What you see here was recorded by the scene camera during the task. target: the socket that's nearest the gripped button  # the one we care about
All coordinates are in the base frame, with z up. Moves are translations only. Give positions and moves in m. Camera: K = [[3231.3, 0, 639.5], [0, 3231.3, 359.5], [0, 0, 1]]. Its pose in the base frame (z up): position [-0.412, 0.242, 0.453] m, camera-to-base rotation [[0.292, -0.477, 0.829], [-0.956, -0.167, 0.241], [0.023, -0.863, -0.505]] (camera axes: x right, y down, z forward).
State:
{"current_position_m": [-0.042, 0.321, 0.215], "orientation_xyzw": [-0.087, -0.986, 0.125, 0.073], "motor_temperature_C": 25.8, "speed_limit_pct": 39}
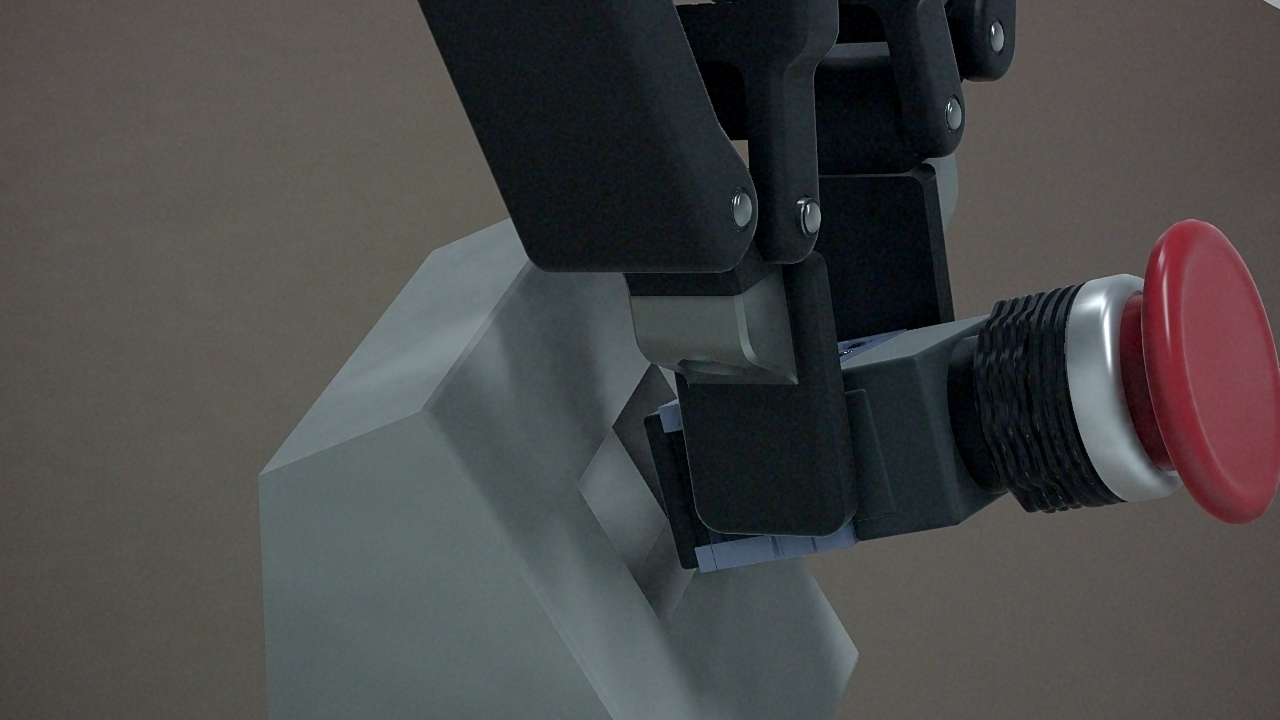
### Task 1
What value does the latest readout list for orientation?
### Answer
[-0.087, -0.986, 0.125, 0.073]

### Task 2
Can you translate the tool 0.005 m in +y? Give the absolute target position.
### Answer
[-0.042, 0.326, 0.215]
